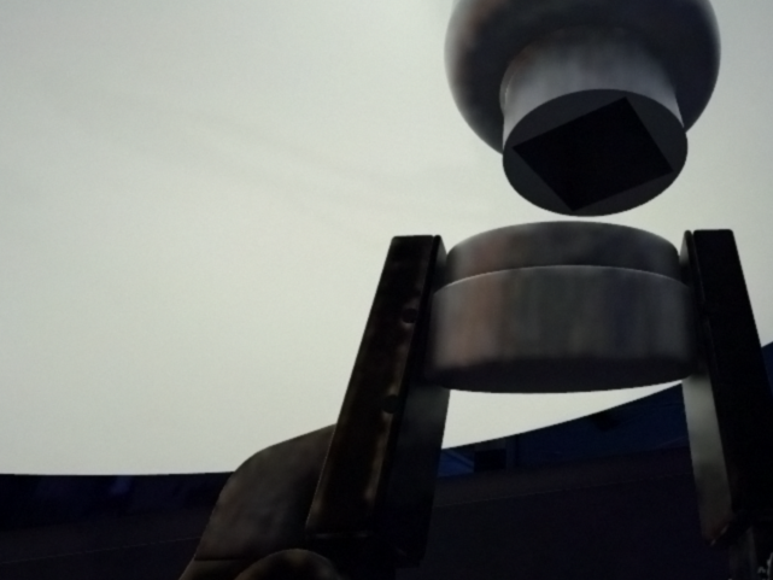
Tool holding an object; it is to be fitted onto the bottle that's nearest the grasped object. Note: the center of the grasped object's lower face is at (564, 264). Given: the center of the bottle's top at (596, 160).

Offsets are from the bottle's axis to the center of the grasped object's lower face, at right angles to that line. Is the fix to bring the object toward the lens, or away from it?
Toward the lens, 6.3 mm.
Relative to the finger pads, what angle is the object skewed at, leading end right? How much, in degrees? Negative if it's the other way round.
0
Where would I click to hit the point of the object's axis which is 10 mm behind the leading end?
(564, 329)
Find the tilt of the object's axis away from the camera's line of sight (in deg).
72
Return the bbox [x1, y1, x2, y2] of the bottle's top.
[502, 88, 688, 216]
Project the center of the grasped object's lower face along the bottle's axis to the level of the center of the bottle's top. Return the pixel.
(560, 187)
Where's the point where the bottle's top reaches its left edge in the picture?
(502, 168)
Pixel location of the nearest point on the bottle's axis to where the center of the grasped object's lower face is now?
(605, 237)
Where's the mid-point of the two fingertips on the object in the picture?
(565, 261)
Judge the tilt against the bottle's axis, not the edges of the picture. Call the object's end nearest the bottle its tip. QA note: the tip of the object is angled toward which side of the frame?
Right
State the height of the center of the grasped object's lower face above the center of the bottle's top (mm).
16.0
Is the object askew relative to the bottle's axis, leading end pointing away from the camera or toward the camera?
Toward
